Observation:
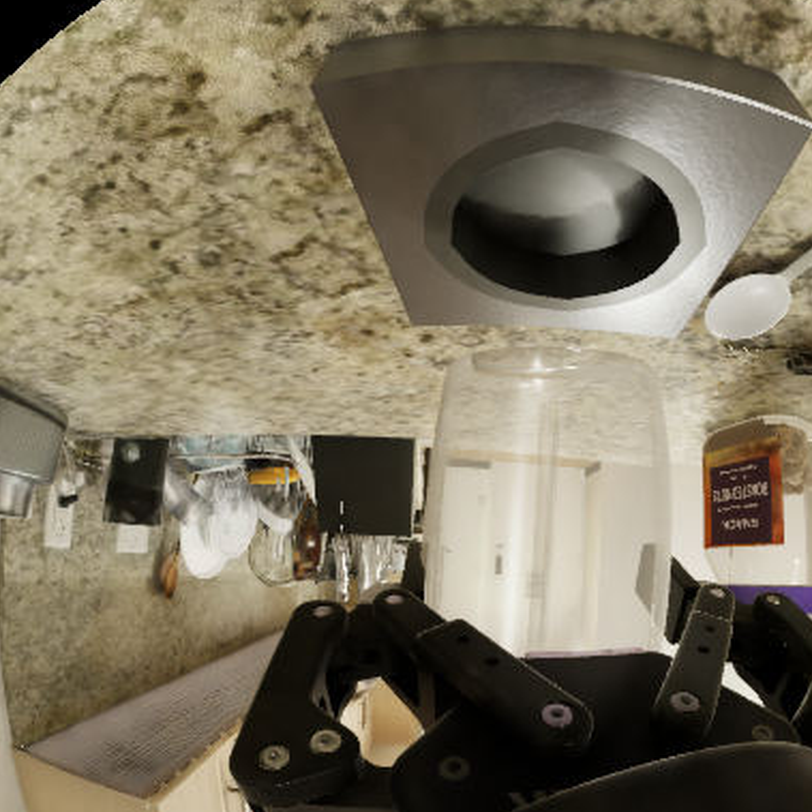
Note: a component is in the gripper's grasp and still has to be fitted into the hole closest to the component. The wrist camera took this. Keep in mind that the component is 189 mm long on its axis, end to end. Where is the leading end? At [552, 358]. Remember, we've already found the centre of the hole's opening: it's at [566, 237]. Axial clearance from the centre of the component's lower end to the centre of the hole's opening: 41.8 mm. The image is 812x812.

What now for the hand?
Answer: Tilt the component's back end 19° nearer to the camera, pivoting on its leading end. Shift the component 6.6 mm to the right and 12.5 mm nearer to the camera. Then guide it straight in.
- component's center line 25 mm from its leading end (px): [551, 435]
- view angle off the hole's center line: 47°
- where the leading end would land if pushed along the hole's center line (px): [548, 259]
